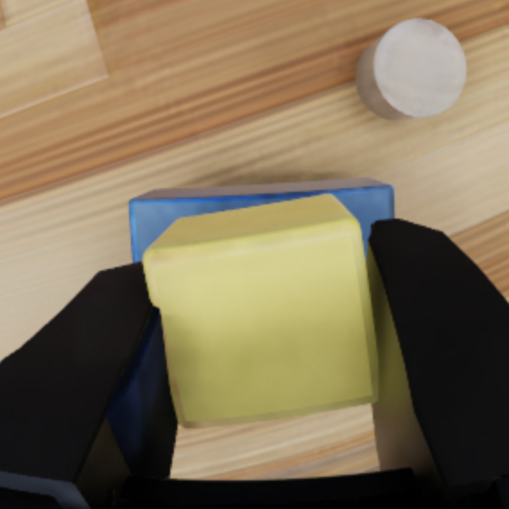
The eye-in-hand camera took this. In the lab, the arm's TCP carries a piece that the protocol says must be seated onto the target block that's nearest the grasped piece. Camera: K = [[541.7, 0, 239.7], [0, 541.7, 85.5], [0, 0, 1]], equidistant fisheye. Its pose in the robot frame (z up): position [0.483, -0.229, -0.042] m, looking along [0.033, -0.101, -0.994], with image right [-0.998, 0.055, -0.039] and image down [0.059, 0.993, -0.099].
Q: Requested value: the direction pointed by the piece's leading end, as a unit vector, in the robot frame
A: [-0.01, -0.02, -1.00]
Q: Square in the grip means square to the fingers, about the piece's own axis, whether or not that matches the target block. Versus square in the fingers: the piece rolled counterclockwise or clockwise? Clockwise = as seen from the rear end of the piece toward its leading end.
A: Counterclockwise
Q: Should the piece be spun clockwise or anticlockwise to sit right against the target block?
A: clockwise
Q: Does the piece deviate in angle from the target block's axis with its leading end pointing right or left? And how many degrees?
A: Right, 1 degree
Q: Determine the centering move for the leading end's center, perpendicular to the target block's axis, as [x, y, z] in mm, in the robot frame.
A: [0.4, -0.4, 0.0]
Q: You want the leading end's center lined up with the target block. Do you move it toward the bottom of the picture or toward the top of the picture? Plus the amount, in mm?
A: Up, 0.4 mm
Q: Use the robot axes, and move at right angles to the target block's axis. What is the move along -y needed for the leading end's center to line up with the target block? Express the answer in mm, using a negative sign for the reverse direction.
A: 0.4
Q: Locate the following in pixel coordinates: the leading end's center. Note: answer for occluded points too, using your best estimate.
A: [266, 278]
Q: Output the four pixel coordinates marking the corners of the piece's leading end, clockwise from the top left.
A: [175, 217], [333, 191], [354, 333], [202, 356]
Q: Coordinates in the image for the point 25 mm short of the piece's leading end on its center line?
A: [265, 324]
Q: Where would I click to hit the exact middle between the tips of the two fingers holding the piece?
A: [270, 295]
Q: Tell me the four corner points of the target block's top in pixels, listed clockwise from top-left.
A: [126, 198], [395, 183], [398, 305], [135, 319]
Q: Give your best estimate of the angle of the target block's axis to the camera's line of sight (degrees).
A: 12 degrees
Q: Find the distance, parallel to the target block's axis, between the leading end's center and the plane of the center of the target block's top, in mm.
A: Can't tell exactly from nearly end-on: probably 11 to 24 mm. A look from the side would help.
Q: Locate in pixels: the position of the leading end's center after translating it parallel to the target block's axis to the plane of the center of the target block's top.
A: [265, 258]
